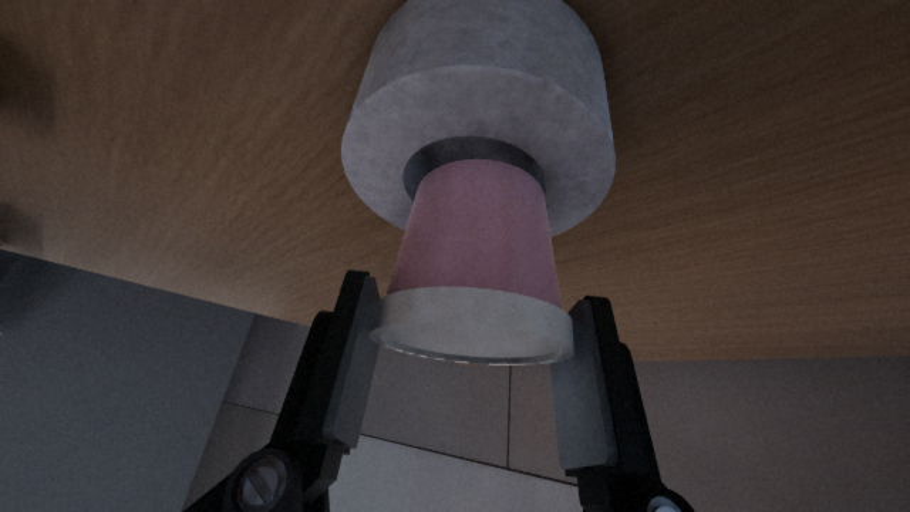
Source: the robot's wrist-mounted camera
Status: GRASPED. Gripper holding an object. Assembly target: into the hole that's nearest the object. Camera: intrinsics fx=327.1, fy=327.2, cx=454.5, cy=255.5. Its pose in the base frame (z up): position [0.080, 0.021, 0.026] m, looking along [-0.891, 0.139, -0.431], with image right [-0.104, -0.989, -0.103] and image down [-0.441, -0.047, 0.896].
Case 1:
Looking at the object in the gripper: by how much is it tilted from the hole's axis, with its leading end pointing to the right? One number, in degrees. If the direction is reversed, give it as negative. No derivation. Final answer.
-1

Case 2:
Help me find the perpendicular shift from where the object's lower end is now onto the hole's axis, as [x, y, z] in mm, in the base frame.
[1.2, 2.6, 0.0]

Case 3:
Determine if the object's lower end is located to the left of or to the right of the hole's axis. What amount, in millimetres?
right, 2.7 mm

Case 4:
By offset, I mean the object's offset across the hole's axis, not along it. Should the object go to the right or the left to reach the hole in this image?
The left

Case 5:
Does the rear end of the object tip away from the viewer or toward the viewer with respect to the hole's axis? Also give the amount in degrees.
0°

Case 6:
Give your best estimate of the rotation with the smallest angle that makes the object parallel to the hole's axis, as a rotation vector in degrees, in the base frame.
[-1, 0, 0]

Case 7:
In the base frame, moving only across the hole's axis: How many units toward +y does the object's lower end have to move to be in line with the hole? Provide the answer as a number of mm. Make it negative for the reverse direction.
2.6

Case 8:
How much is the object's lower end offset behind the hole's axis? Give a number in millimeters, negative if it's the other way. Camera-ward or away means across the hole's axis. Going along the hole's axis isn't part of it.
0.9
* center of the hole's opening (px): (473, 190)
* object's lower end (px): (479, 203)
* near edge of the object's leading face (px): (484, 158)
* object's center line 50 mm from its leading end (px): (469, 348)
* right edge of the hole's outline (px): (544, 195)
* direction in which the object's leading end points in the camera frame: [0.09, -0.90, 0.44]

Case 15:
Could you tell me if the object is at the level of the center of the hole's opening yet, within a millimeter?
no
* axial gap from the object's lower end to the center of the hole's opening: 4.8 mm
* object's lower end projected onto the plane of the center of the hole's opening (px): (480, 192)
